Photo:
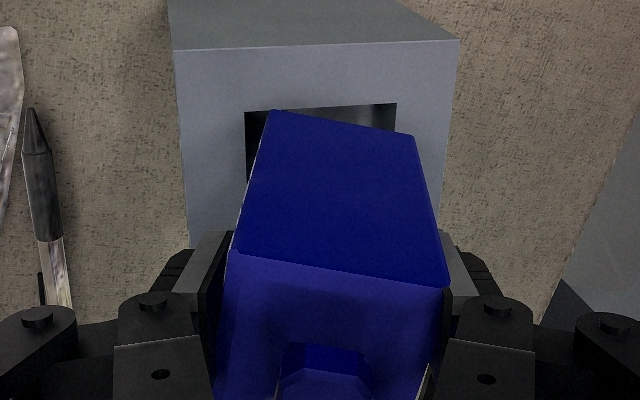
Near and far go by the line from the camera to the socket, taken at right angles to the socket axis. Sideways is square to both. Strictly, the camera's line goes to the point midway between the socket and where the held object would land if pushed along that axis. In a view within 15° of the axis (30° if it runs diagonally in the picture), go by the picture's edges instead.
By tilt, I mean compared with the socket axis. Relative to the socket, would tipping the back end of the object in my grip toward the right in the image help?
Yes

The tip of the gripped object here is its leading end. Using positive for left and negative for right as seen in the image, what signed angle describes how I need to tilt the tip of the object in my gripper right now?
13.8°

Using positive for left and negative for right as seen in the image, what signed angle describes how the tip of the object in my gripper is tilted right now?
-13.8°

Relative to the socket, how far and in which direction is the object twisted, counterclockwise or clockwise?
It's twisted 9.4° clockwise.

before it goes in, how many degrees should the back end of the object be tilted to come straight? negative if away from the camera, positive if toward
-6.8°

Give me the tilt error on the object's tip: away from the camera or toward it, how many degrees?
Away from the camera, 6.8°

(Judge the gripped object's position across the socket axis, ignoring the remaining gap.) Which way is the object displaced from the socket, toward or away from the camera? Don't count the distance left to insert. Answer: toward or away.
toward

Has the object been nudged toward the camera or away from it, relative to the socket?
Toward it

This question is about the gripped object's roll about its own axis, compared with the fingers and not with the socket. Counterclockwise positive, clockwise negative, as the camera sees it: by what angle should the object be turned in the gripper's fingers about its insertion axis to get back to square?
10.6°

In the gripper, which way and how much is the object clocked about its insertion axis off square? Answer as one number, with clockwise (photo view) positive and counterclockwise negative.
10.6°
